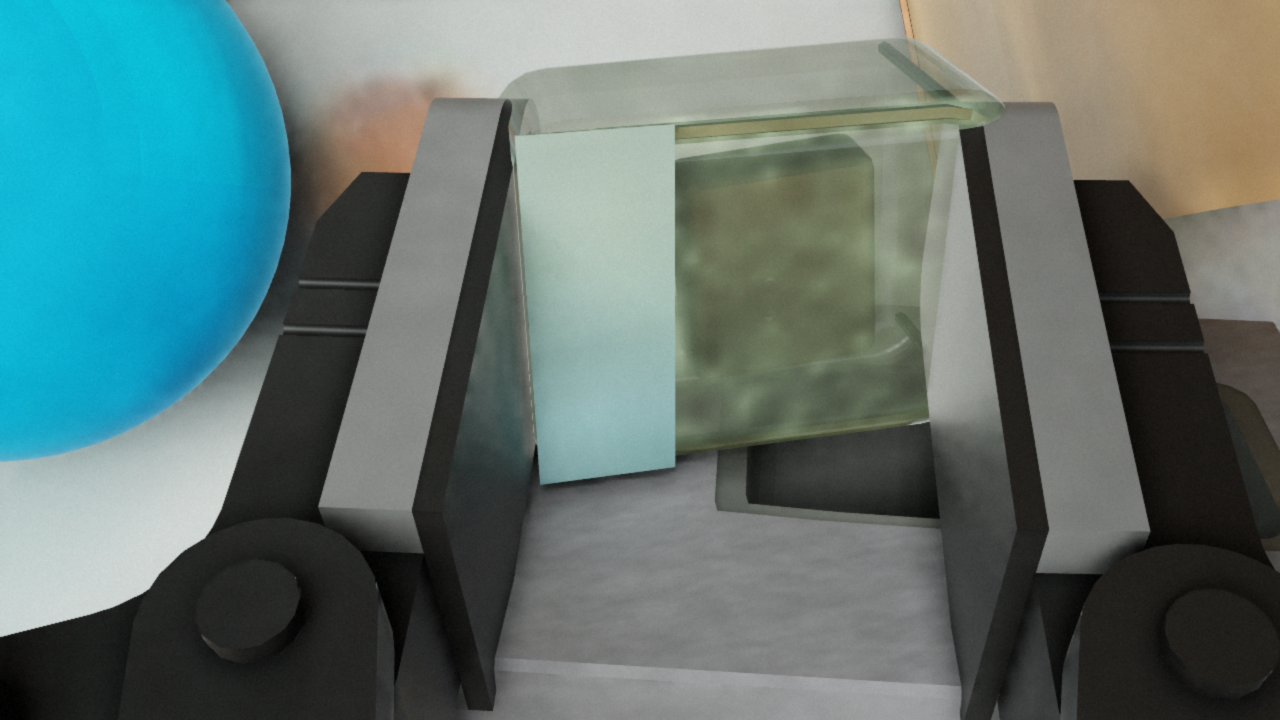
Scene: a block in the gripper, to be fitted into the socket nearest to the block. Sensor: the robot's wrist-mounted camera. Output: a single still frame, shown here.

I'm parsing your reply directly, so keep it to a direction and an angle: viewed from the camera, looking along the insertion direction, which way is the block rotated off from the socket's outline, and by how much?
counterclockwise 16°

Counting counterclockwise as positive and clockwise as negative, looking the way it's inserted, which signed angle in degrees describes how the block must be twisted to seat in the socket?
-16°

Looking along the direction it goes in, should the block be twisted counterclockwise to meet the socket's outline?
No.

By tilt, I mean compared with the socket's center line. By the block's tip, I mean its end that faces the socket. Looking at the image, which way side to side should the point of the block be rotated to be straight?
Left

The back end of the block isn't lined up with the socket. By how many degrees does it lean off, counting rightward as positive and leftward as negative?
-2°

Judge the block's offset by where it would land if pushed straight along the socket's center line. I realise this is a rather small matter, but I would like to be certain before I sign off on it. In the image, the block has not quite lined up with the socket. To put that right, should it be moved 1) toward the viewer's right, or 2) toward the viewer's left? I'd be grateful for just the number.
1

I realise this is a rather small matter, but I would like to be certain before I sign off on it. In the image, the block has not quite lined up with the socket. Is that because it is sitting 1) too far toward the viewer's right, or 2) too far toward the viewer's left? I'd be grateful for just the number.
2

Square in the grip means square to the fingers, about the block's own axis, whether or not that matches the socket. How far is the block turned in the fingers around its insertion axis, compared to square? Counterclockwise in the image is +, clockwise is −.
16°

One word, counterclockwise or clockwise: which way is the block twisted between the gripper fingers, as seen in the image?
counterclockwise

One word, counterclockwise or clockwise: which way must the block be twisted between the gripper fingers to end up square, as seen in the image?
clockwise
